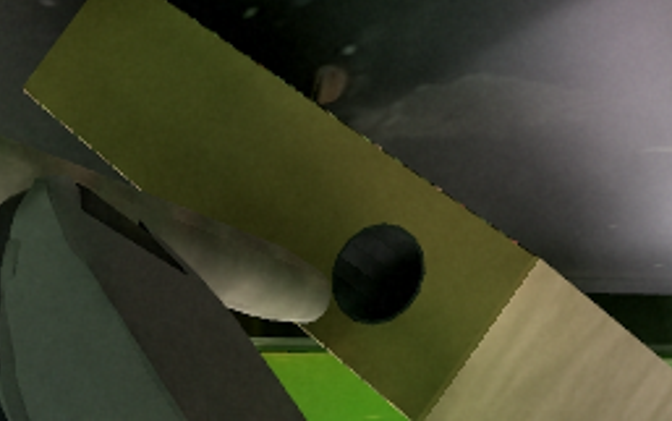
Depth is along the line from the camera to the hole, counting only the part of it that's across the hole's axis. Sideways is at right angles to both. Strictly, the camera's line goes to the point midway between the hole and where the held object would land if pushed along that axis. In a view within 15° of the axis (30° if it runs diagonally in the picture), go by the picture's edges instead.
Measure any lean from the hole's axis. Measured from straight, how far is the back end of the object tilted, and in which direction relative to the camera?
6°, toward the camera
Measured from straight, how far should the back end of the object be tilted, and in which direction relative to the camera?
6°, away from the camera
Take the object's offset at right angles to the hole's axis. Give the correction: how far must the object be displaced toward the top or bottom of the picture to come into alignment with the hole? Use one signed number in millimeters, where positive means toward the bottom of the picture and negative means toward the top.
-4.4 mm
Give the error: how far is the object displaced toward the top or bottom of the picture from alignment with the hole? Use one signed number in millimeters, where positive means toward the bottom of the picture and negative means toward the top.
+4.4 mm
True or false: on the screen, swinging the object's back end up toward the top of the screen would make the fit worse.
False
